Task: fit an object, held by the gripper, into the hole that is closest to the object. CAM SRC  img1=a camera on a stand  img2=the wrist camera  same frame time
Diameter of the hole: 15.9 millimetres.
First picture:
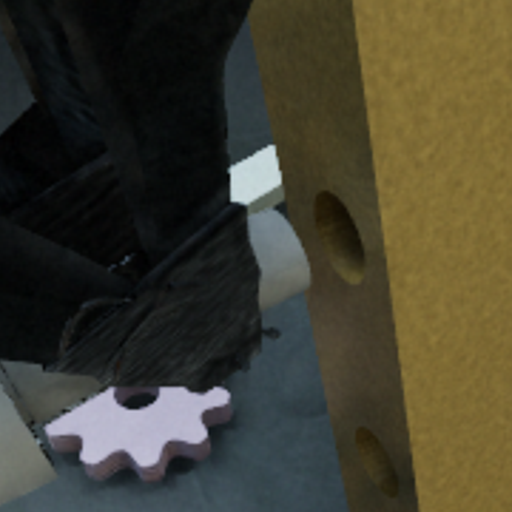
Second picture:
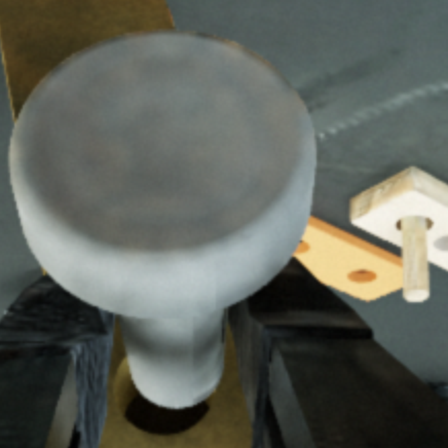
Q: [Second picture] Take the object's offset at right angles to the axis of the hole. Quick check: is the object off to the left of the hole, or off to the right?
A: It's off to the right.
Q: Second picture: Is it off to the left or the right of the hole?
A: right
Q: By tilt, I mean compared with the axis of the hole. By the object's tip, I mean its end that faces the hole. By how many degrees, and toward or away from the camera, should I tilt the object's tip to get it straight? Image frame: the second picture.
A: 4.2 degrees, away from the camera.
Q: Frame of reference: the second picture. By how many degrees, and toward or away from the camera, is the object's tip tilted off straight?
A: 4.2 degrees, toward the camera.
